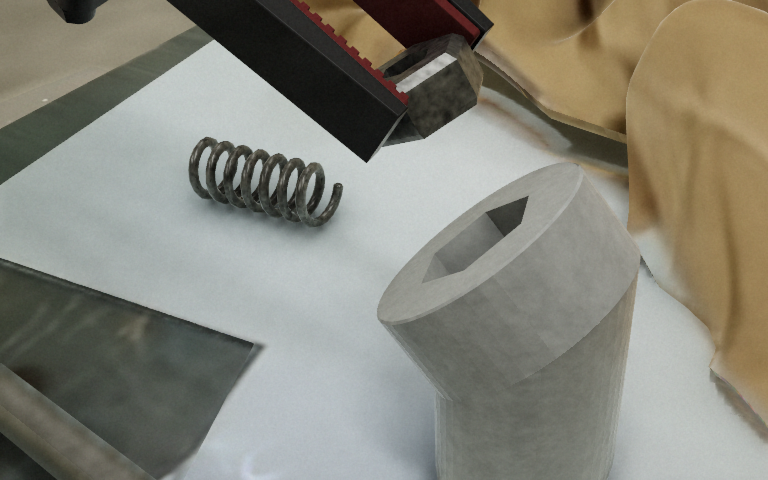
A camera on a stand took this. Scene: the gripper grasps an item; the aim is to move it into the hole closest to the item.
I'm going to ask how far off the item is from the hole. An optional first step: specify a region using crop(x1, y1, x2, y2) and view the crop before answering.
crop(310, 10, 640, 340)
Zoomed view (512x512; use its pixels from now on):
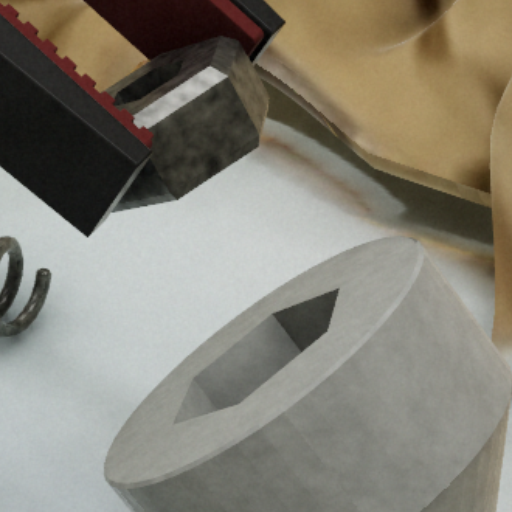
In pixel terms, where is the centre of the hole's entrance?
[256, 356]
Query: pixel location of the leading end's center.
[190, 161]
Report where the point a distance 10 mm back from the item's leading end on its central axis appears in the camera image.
[162, 111]
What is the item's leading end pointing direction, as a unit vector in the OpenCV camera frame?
[0.49, 0.79, 0.36]
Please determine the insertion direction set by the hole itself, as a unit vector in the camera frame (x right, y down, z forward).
[0.61, 0.77, 0.20]
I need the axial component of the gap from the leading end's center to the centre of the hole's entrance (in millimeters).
30
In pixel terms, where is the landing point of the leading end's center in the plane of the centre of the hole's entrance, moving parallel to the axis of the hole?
[293, 298]
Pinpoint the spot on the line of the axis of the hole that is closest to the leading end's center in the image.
[146, 212]
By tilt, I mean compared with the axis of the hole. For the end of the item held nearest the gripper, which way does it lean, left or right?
right
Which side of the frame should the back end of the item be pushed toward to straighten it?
Left
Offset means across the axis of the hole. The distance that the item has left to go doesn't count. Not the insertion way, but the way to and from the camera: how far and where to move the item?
16 mm closer to the camera
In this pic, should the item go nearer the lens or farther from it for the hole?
Nearer
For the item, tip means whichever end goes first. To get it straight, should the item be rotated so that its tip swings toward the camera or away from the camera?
Toward the camera
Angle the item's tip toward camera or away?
toward
